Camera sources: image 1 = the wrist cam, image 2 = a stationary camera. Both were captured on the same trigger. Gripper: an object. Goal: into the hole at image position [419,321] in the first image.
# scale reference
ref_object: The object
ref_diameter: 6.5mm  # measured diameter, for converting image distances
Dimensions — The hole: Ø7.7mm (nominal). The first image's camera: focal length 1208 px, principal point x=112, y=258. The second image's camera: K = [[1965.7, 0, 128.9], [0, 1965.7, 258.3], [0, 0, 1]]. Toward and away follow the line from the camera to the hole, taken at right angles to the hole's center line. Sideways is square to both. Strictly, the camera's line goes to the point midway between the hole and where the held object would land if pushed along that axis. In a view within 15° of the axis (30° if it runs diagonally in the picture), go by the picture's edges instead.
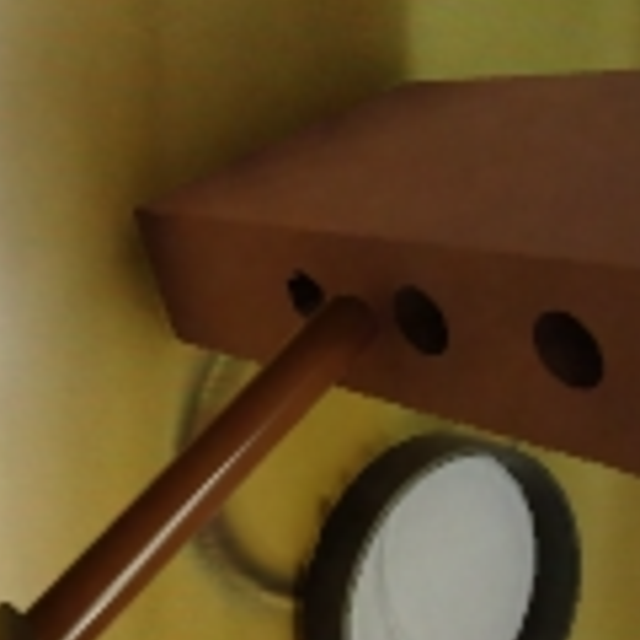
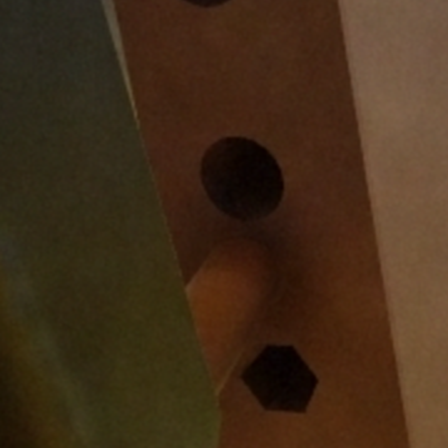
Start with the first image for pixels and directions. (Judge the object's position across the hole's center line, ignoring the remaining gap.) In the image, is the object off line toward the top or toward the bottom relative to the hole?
Toward the top
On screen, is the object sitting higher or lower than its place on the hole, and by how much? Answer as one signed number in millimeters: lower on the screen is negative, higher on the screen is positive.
+3.9 mm
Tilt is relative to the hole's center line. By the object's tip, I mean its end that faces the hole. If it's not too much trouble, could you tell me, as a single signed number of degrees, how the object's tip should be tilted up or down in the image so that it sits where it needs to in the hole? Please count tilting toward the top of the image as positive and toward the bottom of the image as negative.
-15°
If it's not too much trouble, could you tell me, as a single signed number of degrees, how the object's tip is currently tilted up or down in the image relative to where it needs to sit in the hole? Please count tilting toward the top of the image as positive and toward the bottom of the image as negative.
+15°
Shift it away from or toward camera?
Toward
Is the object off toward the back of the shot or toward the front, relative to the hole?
Toward the back
